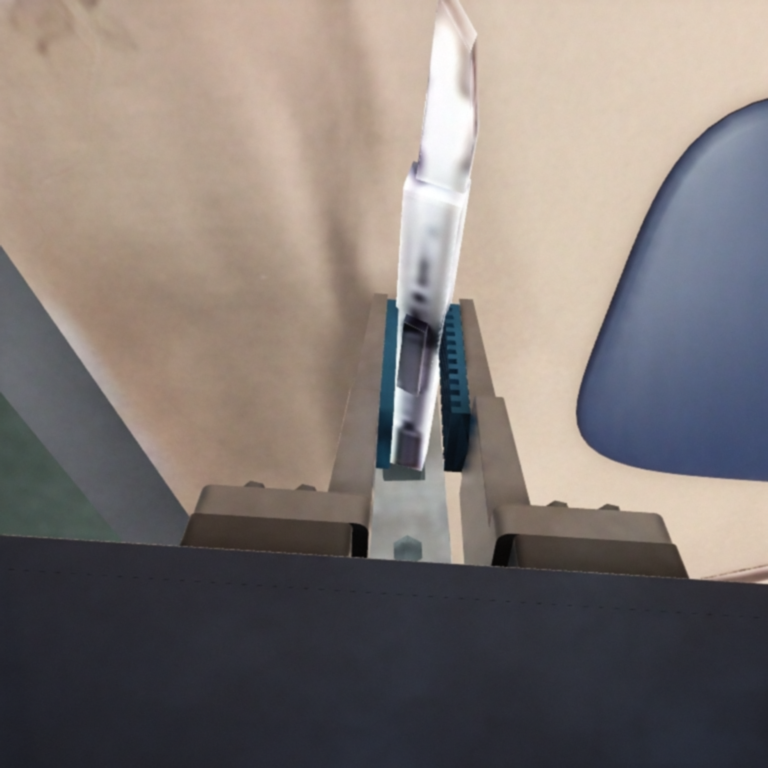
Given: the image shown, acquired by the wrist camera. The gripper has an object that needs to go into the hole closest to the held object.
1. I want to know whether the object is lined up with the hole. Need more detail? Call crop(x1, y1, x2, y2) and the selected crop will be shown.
crop(330, 370, 490, 530)
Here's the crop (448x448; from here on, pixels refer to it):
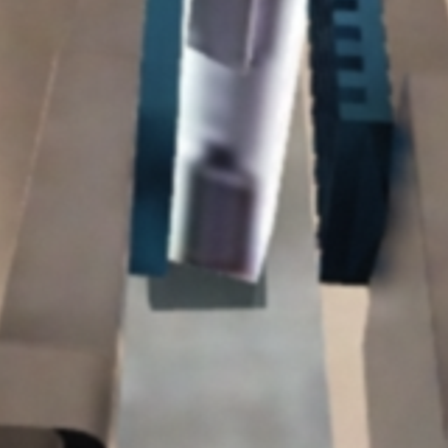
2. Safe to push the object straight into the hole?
No. Twist the object 17 degrees counterclockwise, as seen from its back end. Then push it straight in.
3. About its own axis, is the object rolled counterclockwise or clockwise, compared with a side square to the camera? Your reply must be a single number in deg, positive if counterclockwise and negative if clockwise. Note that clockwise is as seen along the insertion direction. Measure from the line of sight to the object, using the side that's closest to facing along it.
-8
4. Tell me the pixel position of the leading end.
(213, 244)
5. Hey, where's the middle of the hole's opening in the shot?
(206, 271)
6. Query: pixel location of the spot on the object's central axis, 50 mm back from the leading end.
(241, 27)
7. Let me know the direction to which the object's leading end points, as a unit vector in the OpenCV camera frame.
[-0.03, 0.55, 0.83]
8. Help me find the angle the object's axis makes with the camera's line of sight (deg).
28 degrees
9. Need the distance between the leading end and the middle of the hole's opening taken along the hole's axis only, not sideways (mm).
6.8 mm
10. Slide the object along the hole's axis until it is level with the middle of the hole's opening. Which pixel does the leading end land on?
(210, 269)
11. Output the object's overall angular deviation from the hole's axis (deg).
1 degree
